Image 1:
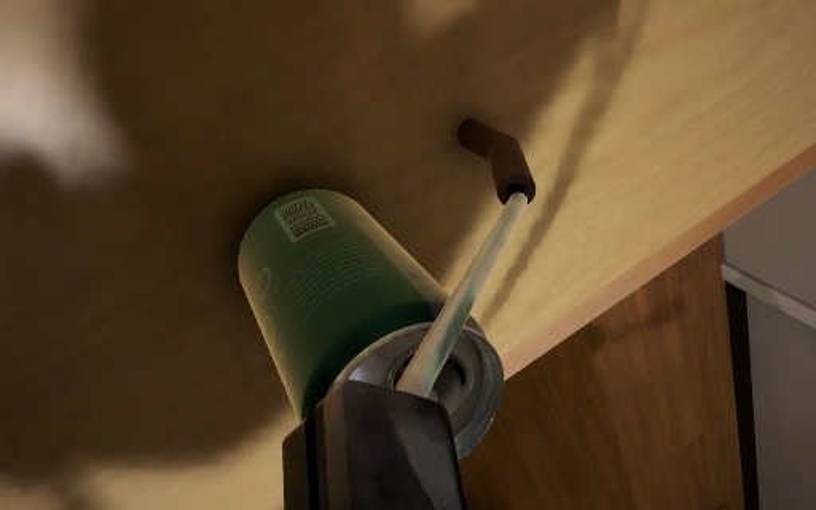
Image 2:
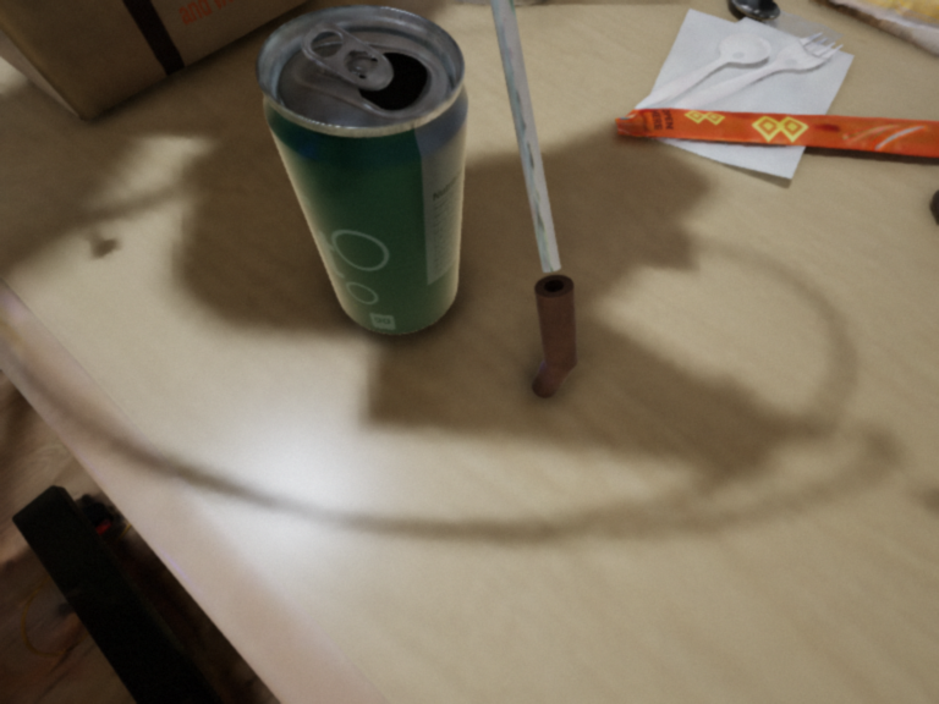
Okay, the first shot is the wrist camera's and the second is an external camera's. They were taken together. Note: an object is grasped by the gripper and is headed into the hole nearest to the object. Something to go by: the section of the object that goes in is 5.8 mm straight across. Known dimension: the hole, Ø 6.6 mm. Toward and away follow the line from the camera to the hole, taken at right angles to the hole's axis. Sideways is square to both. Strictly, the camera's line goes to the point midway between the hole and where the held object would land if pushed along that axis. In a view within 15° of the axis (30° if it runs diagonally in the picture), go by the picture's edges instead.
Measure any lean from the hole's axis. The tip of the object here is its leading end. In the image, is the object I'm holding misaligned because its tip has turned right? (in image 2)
Yes
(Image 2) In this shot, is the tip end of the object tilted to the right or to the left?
It's tilted to the right.
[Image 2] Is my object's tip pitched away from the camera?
No.
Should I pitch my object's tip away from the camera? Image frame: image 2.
Yes.
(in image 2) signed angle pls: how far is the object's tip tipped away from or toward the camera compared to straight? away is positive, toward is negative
-19°
